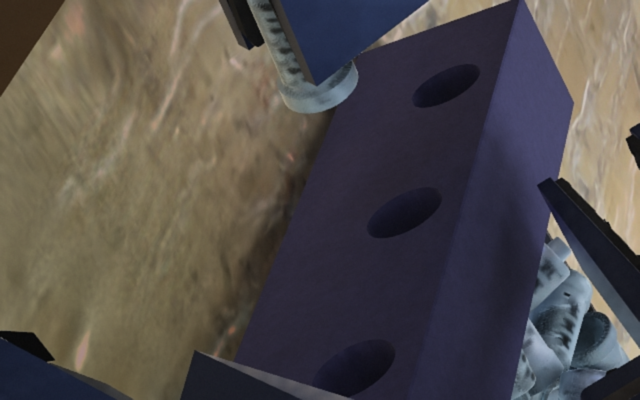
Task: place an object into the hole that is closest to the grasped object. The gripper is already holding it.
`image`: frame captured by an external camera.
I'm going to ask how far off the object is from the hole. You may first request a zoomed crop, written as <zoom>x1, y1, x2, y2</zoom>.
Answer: <zoom>230, 40, 490, 300</zoom>
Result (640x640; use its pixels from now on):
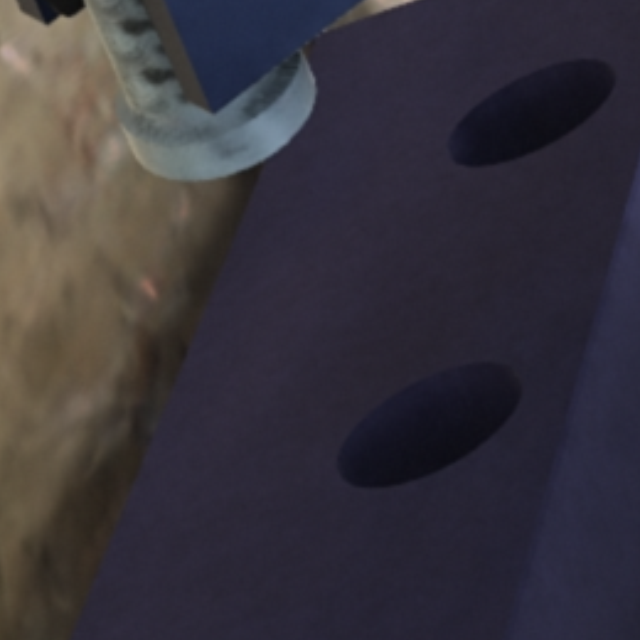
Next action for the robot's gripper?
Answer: Tilt the object's rear end 4° left and 14° away from the camera, pivoting on its leading end. Shift the object 2.9 mm right and 7.1 mm towards the camera. Then guide it straight in.
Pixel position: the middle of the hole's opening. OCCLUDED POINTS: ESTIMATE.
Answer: (429, 424)
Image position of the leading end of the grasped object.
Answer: (225, 118)
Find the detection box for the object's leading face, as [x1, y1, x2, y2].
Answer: [134, 54, 317, 183]
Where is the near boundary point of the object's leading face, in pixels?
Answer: (250, 169)
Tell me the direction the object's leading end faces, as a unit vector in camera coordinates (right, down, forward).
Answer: [0.33, 0.71, 0.62]
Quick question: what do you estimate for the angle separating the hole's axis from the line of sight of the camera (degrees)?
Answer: 64
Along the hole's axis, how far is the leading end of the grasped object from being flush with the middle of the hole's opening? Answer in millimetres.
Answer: 33.1 mm
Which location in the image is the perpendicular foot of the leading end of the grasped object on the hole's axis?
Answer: (267, 128)
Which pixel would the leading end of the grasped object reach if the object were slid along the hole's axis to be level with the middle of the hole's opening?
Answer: (385, 410)
